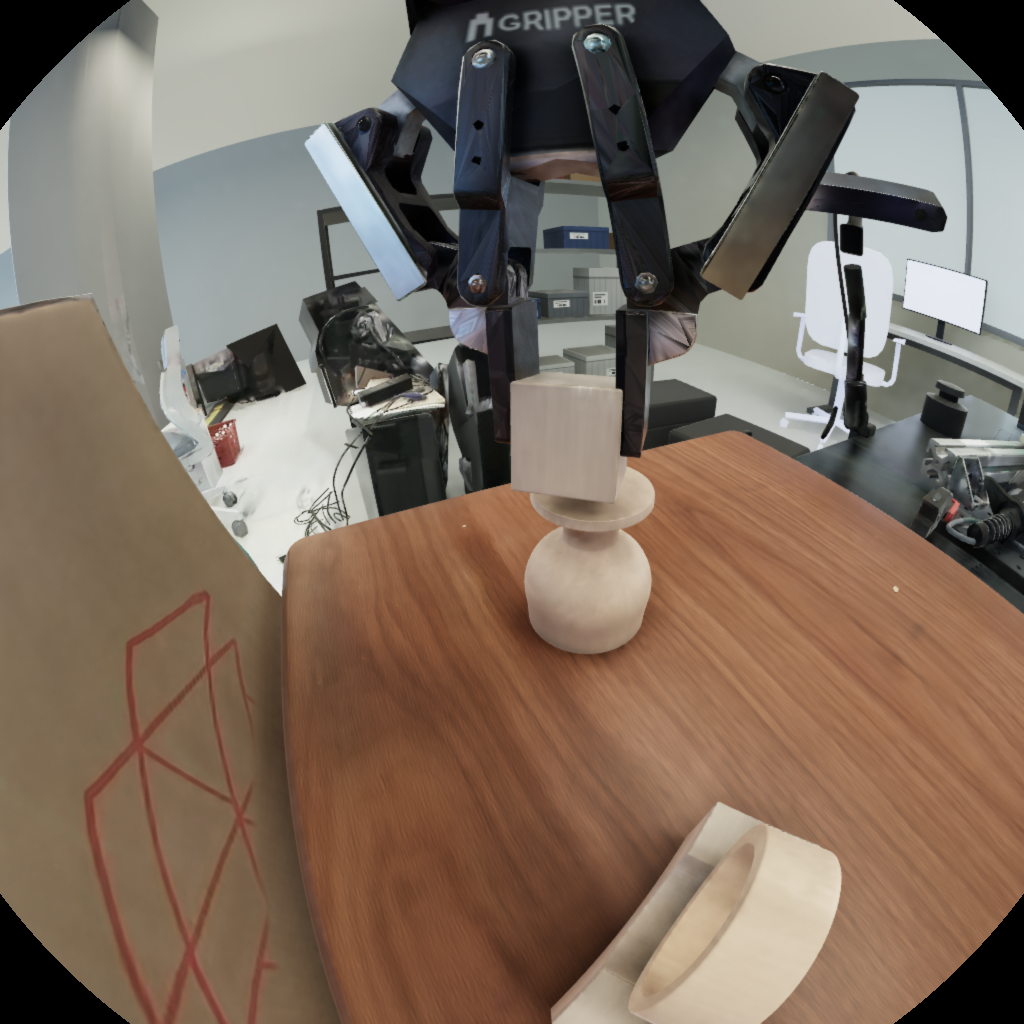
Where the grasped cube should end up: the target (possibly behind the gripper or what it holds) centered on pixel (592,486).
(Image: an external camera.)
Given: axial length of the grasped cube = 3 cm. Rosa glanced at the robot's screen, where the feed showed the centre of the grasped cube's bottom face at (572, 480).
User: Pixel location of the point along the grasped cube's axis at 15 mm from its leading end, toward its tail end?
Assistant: (575, 430)
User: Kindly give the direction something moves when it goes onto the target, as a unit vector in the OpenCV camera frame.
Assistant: [0.06, 0.84, 0.54]
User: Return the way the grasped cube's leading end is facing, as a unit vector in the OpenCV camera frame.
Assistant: [-0.01, 0.91, 0.41]
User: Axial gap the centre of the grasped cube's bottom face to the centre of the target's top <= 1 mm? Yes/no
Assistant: no
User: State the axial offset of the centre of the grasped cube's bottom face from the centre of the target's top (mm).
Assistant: 9
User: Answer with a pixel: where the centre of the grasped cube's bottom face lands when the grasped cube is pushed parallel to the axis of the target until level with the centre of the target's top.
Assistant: (572, 506)
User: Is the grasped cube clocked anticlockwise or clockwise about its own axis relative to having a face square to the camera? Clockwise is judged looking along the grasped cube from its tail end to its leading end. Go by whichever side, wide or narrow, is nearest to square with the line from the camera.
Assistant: clockwise
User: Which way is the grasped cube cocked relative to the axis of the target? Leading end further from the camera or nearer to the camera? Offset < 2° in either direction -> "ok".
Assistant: nearer
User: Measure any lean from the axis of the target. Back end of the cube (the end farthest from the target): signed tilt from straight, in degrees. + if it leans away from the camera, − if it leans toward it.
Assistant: 9°
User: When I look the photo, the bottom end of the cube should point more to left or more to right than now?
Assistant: right
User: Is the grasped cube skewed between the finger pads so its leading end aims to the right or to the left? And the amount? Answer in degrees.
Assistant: 1° left
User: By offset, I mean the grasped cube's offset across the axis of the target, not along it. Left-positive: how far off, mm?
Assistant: 6 mm
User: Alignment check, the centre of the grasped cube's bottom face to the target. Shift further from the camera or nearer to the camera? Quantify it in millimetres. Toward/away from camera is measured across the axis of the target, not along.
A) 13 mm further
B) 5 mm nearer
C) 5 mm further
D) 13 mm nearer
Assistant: A
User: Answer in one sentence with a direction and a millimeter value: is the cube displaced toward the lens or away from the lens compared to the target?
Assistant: It is displaced 13 mm toward the lens.
